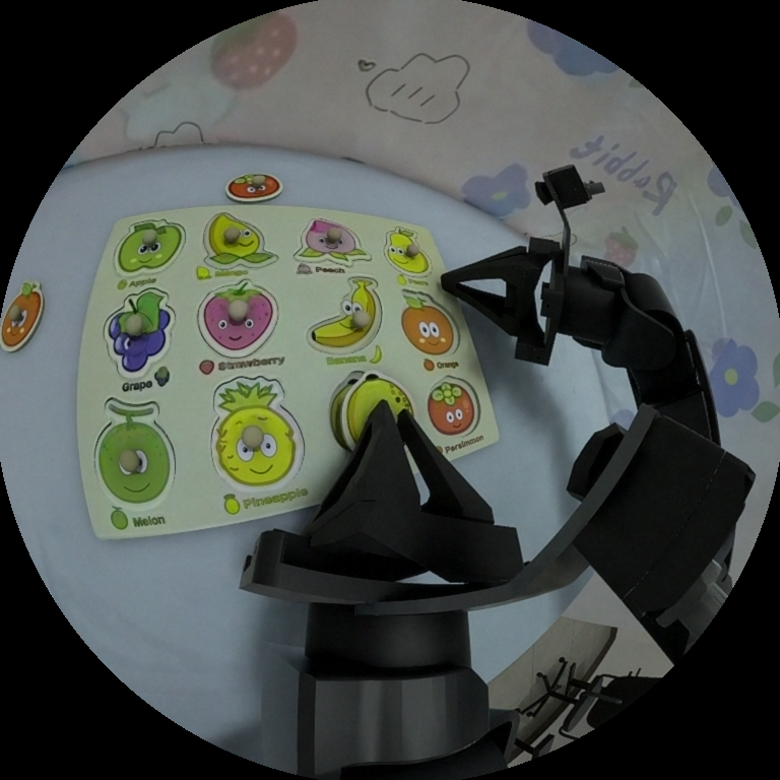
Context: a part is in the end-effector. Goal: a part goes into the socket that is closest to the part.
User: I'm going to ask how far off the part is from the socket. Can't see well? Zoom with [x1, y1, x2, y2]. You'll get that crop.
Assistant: [280, 340, 450, 510]
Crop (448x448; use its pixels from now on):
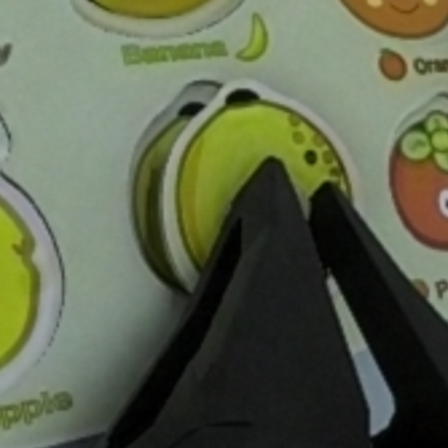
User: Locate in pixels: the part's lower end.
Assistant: (263, 210)
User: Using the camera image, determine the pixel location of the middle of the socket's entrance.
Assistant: (230, 201)
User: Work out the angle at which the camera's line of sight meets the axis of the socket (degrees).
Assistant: 25
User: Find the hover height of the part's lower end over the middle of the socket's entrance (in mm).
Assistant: 8.6
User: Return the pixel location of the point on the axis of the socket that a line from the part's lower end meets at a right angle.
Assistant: (245, 195)
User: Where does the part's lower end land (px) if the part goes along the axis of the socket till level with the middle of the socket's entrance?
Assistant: (247, 216)
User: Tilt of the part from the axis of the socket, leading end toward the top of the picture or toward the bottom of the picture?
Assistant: Up
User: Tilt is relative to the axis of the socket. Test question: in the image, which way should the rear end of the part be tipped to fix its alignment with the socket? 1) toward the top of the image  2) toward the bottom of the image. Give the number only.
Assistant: 1
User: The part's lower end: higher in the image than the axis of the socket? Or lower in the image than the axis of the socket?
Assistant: Lower
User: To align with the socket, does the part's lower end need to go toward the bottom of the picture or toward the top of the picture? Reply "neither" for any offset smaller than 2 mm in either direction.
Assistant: Up
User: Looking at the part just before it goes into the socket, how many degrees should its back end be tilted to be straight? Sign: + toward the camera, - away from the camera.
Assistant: -3°
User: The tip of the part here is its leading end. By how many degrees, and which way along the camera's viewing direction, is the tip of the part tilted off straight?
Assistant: 3° away from the camera
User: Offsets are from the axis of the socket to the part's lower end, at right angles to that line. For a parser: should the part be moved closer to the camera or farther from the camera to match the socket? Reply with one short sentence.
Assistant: It should be moved closer to the camera.
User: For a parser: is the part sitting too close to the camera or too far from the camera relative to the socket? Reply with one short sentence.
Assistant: It is too far from the camera.
